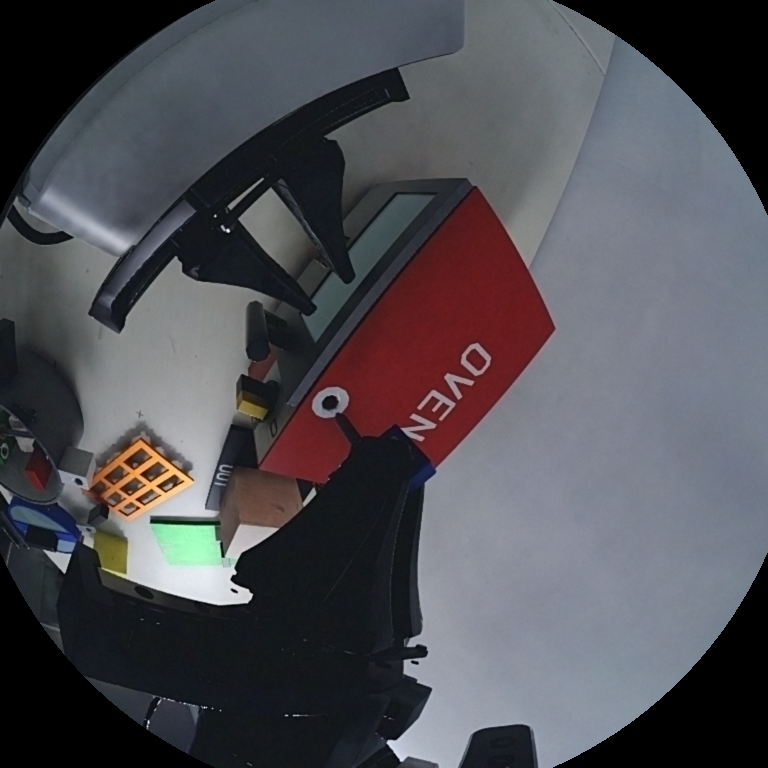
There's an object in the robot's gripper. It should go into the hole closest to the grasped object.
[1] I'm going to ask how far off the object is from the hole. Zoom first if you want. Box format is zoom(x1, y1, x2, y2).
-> zoom(290, 360, 390, 460)
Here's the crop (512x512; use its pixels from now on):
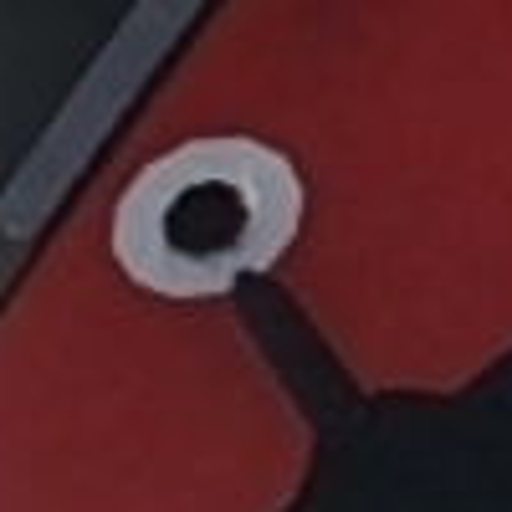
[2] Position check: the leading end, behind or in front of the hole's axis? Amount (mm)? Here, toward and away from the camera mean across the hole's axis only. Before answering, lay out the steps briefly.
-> Leading end at (241, 275), hole at (208, 219)
Gap along the axis ≈ 10.3 mm
Pushed straight in, it lands at (212, 213)
Its miss has a component of 4.1 px toward the viewer
Scale that way ≈ 7.35 px/mm
Offset = 4.1 / 7.35 = 0.6 mm
So: in front, 0.6 mm
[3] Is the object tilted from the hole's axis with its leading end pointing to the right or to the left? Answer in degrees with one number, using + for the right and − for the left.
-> -6
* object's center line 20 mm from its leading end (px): (328, 400)
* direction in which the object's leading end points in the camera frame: [-0.50, -0.47, 0.73]
